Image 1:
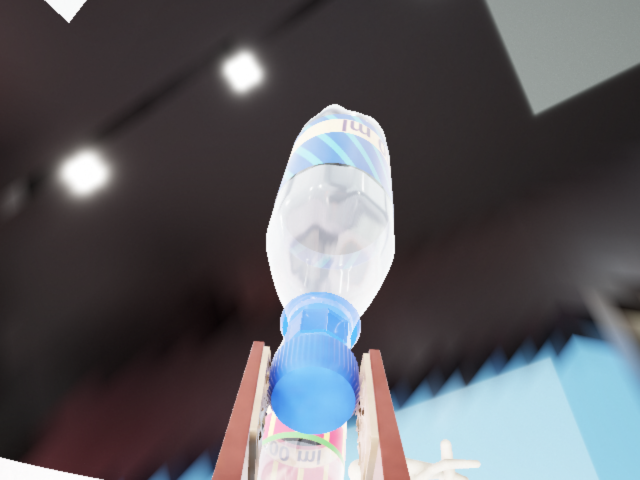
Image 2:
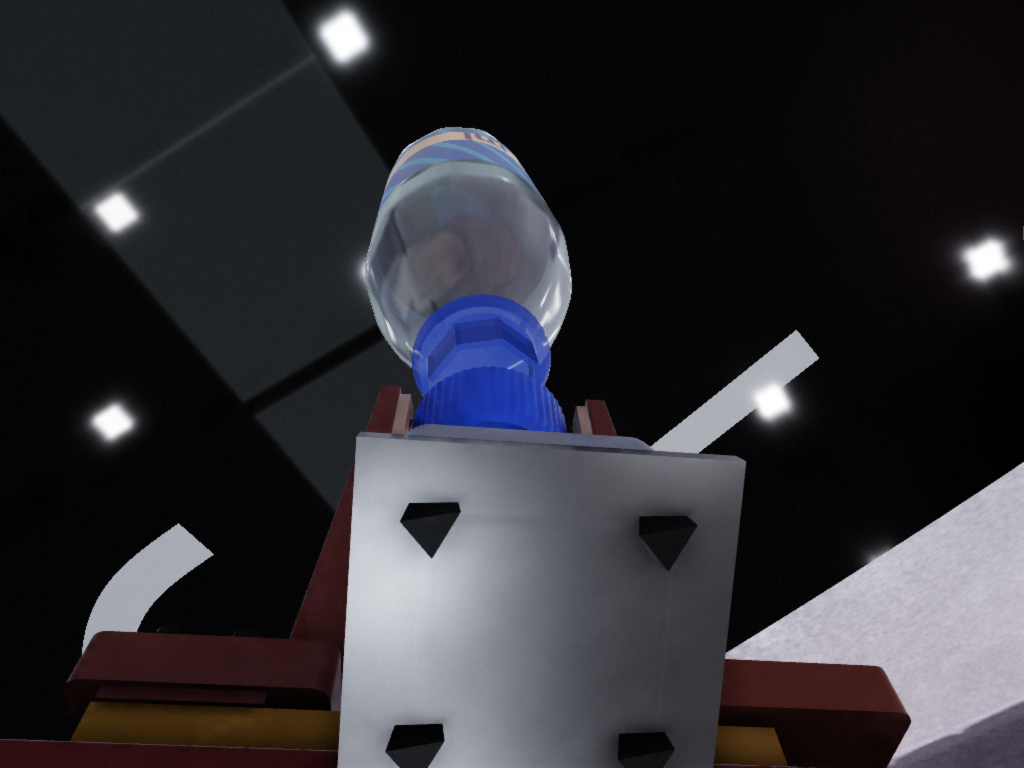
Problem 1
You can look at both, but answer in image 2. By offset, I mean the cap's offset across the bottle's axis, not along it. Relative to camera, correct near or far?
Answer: Near
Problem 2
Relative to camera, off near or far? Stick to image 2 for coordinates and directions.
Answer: Far
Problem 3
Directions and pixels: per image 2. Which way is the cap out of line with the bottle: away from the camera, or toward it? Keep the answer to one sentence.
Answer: It is out of line away from the camera.
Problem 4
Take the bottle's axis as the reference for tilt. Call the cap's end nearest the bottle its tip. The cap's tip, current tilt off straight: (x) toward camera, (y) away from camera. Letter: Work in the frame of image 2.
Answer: x
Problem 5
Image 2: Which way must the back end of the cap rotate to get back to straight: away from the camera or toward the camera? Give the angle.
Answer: Toward the camera, 6.0°
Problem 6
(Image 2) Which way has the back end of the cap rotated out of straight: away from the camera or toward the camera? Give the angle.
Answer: Away from the camera, 6.0°
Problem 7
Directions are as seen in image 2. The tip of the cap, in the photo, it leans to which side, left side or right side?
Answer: right
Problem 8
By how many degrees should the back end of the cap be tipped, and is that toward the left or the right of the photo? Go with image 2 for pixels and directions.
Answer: 4.2°, toward the right.
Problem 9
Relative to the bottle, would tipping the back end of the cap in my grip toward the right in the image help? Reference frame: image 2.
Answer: Yes
